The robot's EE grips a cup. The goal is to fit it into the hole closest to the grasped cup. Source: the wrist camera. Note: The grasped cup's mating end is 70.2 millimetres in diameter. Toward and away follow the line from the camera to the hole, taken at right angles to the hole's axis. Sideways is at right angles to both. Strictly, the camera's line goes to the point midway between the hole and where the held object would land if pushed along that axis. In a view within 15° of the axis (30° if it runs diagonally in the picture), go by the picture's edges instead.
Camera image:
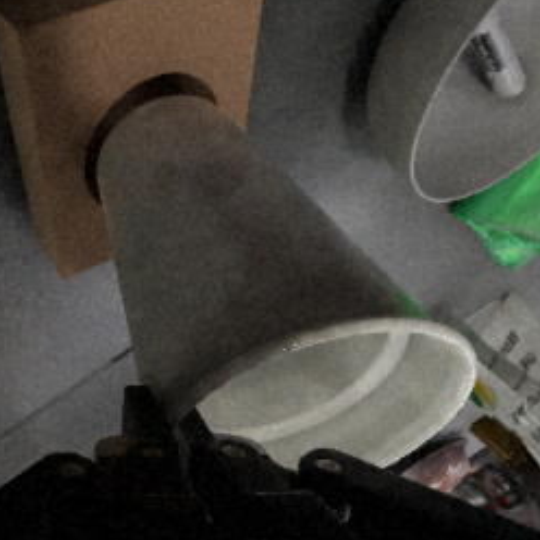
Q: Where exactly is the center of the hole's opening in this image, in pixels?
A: [153, 149]
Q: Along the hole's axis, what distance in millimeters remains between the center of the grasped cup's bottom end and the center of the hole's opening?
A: 10.7 mm
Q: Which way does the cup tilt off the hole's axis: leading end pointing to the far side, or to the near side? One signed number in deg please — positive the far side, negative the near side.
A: +12
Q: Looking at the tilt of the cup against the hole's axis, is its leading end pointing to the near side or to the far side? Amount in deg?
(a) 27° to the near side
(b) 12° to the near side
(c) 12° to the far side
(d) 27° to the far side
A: c
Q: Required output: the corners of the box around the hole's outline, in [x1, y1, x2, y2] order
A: [84, 72, 218, 213]
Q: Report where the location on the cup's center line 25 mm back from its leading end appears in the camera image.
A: [180, 190]
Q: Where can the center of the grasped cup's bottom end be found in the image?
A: [164, 160]
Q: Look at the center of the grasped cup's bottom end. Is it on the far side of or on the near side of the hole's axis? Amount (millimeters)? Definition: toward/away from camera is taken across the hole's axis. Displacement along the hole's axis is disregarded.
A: near side, 0.4 mm
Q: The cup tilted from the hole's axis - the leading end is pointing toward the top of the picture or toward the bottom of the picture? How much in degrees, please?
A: up, 11°
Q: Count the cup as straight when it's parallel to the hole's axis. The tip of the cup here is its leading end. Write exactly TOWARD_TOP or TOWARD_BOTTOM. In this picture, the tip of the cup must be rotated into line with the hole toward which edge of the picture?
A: TOWARD_BOTTOM
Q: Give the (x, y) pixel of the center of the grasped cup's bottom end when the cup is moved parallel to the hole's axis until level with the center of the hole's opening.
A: [152, 149]
